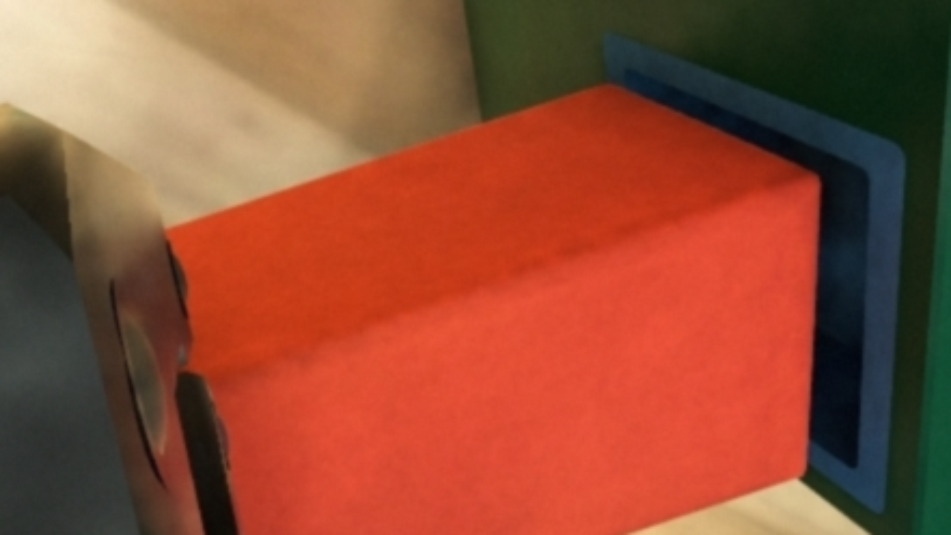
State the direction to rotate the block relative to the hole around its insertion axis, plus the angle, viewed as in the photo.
clockwise, 2°
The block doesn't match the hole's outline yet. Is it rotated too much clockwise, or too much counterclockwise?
It's rotated too much counterclockwise.
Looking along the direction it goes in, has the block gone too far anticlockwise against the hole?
Yes
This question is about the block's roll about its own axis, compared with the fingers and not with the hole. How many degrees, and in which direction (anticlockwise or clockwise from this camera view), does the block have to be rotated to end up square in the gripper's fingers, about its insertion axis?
2°, clockwise
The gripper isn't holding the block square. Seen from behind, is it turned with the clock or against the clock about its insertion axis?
It's turned against the clock.
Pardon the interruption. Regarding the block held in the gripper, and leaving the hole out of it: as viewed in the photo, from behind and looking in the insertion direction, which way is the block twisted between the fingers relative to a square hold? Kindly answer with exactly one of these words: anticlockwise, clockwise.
anticlockwise
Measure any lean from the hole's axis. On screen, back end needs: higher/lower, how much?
Lower, 4°
